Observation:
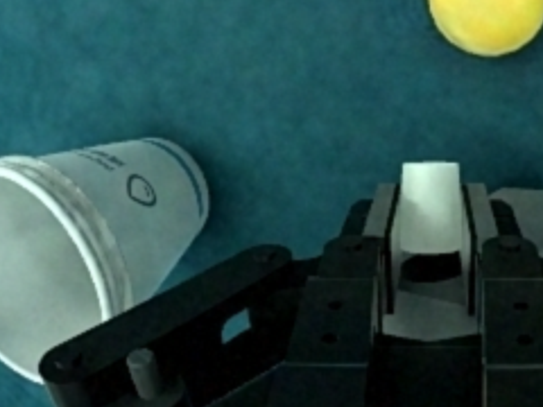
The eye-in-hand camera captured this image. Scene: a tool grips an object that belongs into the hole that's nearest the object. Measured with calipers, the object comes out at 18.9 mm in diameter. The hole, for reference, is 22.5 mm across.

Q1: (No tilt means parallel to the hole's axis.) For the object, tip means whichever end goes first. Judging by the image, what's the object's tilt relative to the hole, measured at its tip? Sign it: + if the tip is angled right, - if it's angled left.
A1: -8°
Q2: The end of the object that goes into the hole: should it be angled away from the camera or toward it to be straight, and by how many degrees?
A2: Away from the camera, 10°
